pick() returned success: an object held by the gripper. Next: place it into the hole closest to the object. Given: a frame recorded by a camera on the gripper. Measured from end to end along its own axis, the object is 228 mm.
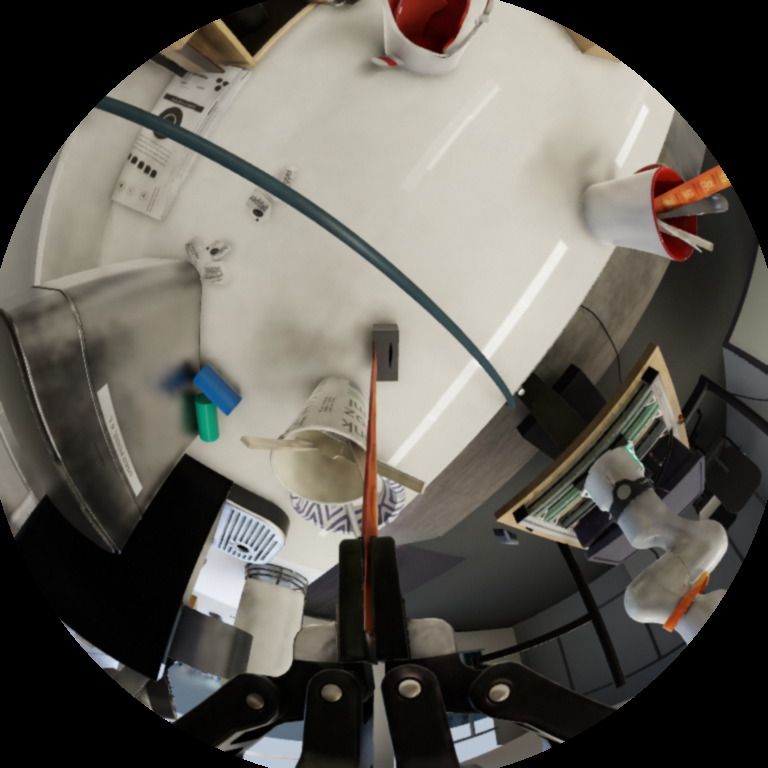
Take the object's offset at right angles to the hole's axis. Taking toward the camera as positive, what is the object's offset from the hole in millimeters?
3.1 mm

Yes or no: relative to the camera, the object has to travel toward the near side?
No

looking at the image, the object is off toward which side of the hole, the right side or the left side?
the left side

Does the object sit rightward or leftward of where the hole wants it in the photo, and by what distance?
Leftward, 15.0 mm

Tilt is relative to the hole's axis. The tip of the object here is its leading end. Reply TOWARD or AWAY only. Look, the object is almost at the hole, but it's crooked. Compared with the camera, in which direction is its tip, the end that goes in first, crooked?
AWAY
